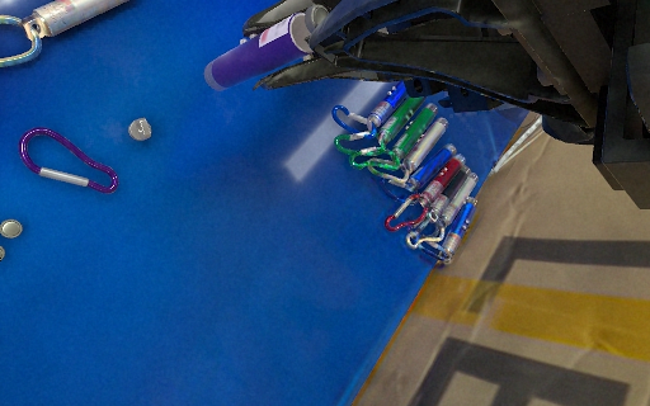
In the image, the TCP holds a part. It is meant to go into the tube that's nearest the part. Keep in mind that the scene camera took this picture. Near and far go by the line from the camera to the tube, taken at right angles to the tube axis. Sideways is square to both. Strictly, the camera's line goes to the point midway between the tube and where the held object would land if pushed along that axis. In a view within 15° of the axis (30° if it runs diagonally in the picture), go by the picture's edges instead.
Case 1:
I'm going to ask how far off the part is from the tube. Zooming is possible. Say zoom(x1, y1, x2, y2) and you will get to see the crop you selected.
zoom(230, 0, 360, 130)
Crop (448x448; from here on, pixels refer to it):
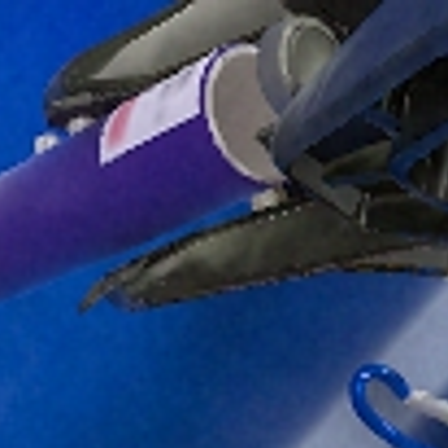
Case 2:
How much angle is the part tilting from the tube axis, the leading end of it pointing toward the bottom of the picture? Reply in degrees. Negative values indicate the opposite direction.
-5
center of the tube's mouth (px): (258, 114)
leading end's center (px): (290, 76)
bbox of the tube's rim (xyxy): [210, 54, 304, 174]
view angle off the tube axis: 42°
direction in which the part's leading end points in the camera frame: [-0.71, -0.02, 0.71]
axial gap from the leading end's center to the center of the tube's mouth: 6.7 mm
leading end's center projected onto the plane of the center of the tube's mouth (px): (245, 100)
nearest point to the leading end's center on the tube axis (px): (304, 90)
